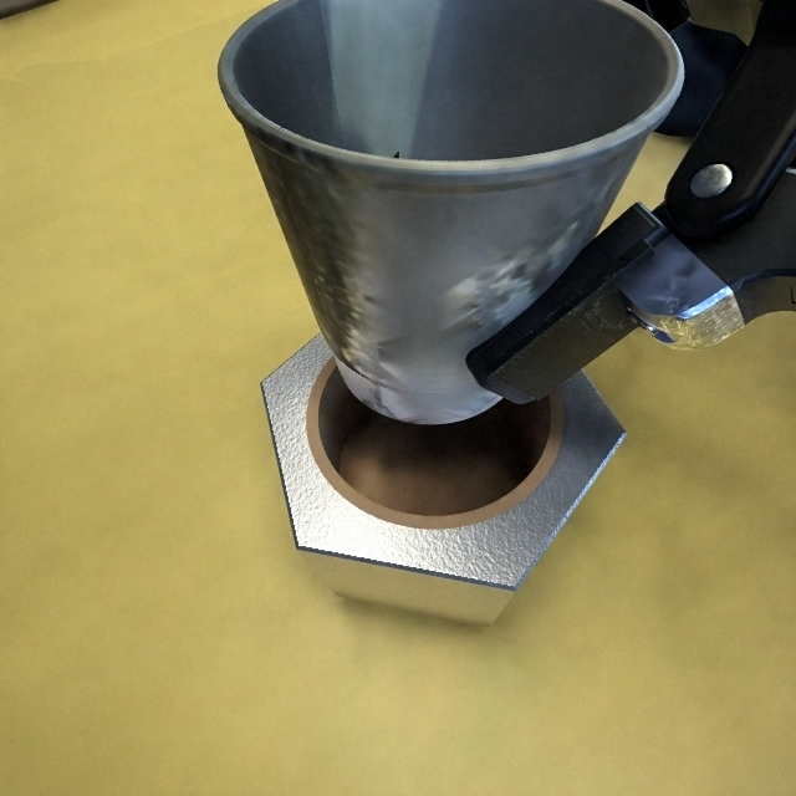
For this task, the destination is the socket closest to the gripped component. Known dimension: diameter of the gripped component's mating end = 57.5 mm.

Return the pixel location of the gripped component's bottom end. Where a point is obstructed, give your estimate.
[428, 351]
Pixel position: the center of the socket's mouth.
[432, 405]
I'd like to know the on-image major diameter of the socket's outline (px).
233 px
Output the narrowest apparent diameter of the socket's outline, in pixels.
195 px
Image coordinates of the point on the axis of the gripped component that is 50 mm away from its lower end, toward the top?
[438, 177]
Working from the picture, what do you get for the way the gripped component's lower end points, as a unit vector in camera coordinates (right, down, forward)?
[0.01, 0.56, 0.83]
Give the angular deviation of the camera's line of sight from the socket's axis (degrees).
32°
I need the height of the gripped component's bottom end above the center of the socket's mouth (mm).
6.4 mm
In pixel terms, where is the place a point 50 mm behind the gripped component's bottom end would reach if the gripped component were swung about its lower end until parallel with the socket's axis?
[427, 180]
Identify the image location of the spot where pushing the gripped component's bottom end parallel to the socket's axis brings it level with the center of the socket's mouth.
[428, 365]
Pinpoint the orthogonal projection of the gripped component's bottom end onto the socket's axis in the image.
[432, 392]
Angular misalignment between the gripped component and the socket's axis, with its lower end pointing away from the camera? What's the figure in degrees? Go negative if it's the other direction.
-1
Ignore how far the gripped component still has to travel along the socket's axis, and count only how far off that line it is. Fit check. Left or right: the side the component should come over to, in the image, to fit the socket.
Right
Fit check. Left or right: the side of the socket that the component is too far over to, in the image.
Left
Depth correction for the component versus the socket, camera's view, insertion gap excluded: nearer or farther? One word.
nearer
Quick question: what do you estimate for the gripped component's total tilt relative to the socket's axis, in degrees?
3°
